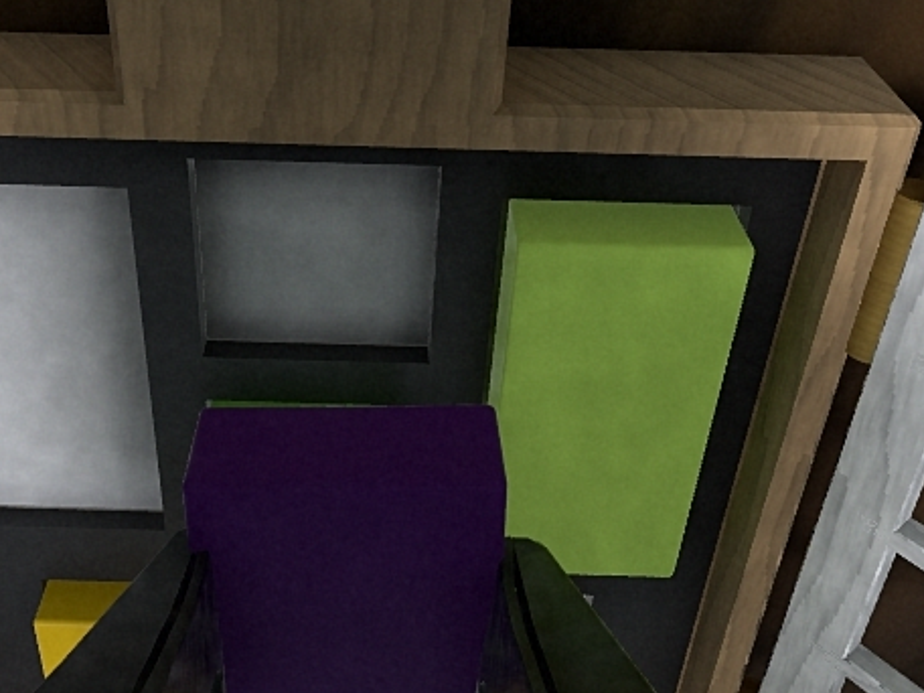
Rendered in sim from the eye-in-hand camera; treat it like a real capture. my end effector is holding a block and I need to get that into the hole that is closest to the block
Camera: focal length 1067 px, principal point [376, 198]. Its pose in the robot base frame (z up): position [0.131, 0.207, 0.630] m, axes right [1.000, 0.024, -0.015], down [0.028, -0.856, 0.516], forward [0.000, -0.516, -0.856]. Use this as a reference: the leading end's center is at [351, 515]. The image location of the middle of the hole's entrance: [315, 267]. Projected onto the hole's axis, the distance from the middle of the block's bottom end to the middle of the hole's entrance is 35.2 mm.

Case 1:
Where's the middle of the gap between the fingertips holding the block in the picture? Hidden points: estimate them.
[348, 594]
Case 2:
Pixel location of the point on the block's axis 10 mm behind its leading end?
[348, 595]
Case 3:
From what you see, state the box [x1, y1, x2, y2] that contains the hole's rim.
[185, 157, 442, 364]
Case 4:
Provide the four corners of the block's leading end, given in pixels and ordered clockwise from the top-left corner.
[199, 403], [495, 400], [486, 615], [222, 618]
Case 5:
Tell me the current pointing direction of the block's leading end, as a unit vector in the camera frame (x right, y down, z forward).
[0.00, -0.44, 0.90]
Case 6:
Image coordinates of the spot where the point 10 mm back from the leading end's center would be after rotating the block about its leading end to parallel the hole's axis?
[347, 602]
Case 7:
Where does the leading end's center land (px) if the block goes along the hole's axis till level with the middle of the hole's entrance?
[361, 300]
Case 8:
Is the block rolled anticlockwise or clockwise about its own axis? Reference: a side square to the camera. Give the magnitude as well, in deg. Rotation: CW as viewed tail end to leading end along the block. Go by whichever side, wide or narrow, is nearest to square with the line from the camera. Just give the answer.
anticlockwise, 3°
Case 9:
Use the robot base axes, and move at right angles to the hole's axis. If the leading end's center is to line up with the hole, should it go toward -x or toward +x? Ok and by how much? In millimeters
-x, 5.8 mm
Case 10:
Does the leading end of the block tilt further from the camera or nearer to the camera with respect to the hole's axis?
further
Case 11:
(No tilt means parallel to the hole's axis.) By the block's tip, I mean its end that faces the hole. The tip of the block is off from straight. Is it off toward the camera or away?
away
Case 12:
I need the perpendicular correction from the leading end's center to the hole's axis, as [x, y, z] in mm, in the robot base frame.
[-5.8, 4.8, 0.0]
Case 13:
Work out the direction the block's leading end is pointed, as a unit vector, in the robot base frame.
[-0.01, -0.09, -1.00]
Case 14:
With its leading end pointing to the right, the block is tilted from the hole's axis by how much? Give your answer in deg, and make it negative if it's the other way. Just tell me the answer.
0
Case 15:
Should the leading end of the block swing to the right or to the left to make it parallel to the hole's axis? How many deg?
0°
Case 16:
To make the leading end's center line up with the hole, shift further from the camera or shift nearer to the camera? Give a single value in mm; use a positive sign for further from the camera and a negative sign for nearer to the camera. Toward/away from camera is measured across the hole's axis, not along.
-4.5
